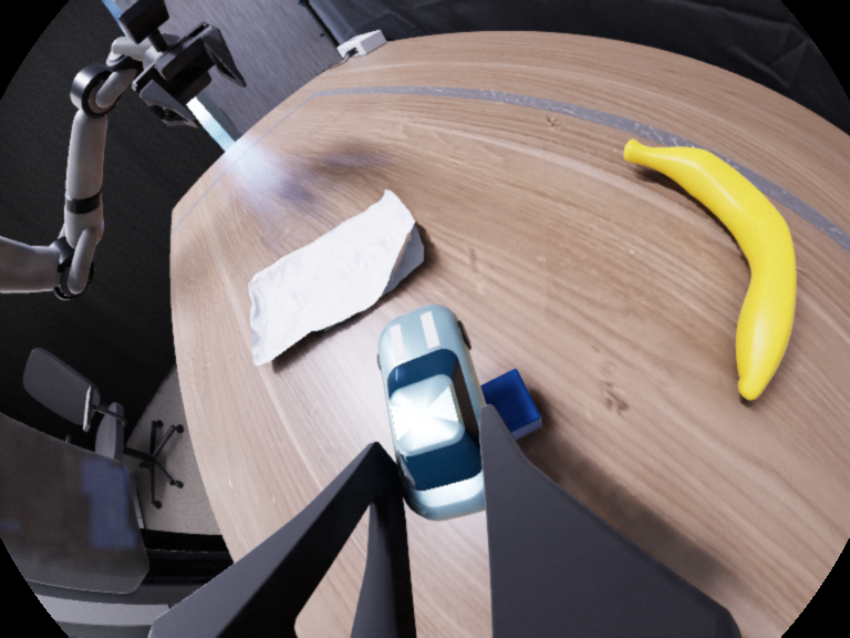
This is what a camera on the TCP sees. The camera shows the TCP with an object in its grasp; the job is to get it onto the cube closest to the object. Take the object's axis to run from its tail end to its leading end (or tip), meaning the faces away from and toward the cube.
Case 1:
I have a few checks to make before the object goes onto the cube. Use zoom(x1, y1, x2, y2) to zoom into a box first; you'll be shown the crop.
zoom(330, 300, 560, 530)
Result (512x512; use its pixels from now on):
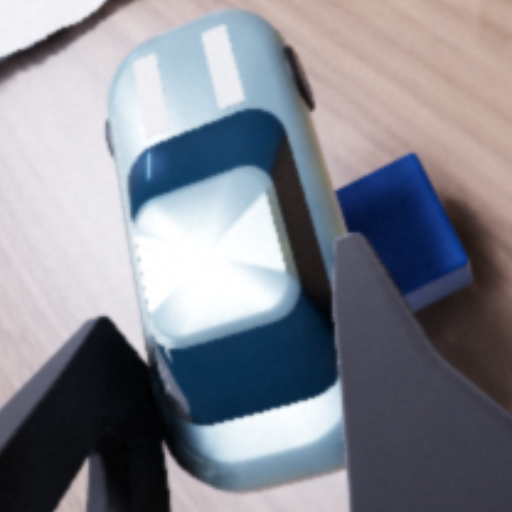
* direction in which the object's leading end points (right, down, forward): [0.37, 0.49, 0.79]
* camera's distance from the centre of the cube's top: 14.3 cm
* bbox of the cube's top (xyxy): [298, 146, 473, 323]
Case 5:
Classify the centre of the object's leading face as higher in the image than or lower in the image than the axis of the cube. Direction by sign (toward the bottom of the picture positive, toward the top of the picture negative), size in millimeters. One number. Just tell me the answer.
7.6
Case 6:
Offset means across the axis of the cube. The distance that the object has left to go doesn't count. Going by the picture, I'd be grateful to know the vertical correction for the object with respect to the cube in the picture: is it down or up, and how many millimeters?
Up, 7.6 mm
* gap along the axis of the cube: 33.6 mm
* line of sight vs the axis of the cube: 15.7°
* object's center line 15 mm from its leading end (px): (213, 216)
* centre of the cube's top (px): (382, 233)
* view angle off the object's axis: 24.3°
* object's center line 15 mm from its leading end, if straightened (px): (213, 221)
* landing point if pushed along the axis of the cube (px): (305, 281)
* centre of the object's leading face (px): (249, 245)
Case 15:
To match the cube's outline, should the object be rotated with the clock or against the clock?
against
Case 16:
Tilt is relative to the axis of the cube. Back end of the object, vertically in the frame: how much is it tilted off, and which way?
2.4°, up
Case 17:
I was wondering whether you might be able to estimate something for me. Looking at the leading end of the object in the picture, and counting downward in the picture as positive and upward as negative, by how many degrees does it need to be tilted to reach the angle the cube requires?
-2.4°
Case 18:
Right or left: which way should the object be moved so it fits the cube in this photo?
right
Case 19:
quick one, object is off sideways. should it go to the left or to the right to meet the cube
to the right
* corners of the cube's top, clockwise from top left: (298, 206), (413, 146), (473, 261), (348, 323)
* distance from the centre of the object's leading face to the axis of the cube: 17.4 mm
